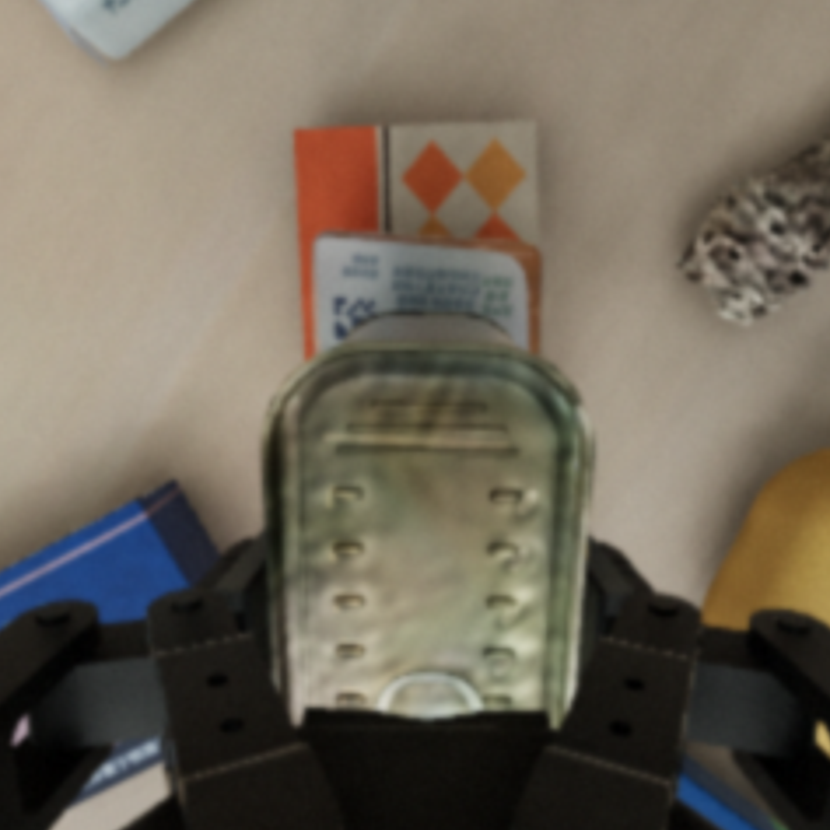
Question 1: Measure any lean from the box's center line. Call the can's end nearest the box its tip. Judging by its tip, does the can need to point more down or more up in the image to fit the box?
down
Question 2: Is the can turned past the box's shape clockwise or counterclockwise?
clockwise
